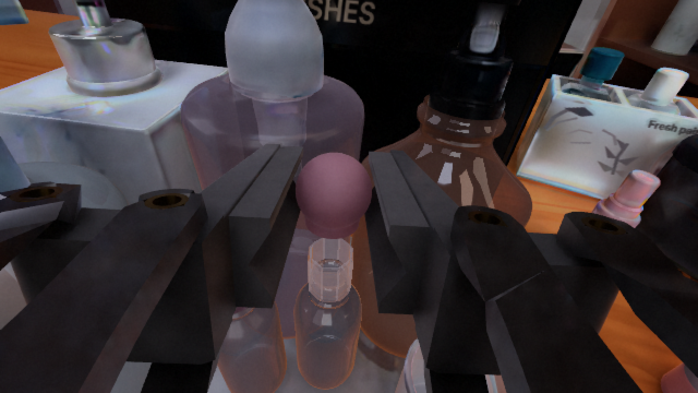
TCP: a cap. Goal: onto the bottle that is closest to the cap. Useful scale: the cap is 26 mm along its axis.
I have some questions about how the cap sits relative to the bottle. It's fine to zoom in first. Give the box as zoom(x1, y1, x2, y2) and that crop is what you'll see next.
zoom(260, 150, 440, 330)
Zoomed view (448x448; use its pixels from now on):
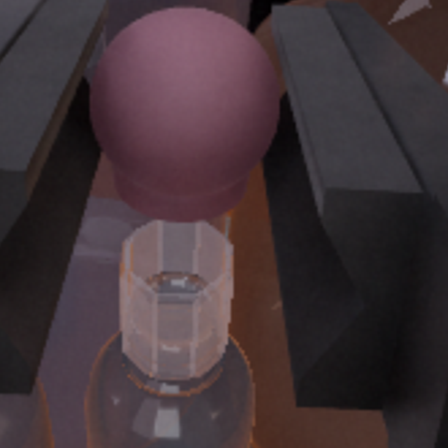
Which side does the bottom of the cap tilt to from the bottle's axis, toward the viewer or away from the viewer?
toward
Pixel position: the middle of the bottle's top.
(178, 255)
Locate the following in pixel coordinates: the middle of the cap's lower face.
(180, 178)
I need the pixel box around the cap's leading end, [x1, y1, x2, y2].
[113, 138, 247, 223]
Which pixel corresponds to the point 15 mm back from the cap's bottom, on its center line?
(186, 90)
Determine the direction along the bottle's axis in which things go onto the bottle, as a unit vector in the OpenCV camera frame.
[-0.07, 0.78, 0.63]
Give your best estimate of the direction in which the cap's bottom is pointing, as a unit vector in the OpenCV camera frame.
[-0.08, 0.82, 0.56]
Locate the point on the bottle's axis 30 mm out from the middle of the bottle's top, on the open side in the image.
(185, 103)
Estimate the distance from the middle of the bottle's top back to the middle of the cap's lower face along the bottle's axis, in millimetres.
16.5 mm
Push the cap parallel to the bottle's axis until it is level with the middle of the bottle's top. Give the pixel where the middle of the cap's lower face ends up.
(177, 255)
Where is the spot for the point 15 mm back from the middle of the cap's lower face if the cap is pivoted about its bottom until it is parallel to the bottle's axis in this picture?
(184, 95)
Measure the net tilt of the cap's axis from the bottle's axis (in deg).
5°
